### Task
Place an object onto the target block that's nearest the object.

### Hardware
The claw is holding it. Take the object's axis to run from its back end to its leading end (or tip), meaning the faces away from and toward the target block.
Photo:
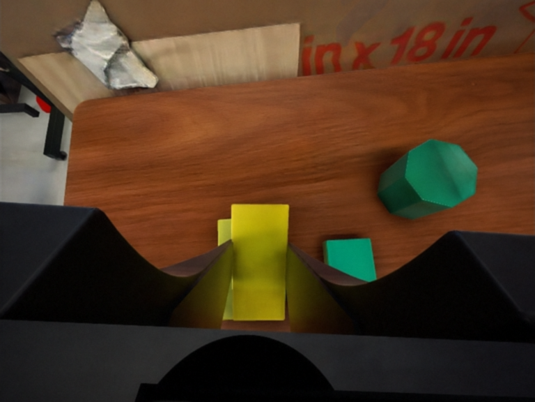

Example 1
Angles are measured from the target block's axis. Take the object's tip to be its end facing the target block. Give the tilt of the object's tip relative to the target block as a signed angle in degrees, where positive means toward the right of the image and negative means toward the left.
-4°
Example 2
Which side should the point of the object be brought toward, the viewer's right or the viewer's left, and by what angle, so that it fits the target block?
The viewer's right, 4°
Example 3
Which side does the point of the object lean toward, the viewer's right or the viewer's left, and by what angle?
The viewer's left, 4°
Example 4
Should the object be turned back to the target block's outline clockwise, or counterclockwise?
counterclockwise
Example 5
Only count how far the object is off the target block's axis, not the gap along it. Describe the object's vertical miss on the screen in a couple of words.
Too far up
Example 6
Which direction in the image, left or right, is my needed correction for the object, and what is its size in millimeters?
Left, 11.9 mm
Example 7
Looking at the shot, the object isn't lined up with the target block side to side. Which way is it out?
Right
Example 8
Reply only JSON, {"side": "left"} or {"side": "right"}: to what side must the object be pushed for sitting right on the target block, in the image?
{"side": "left"}
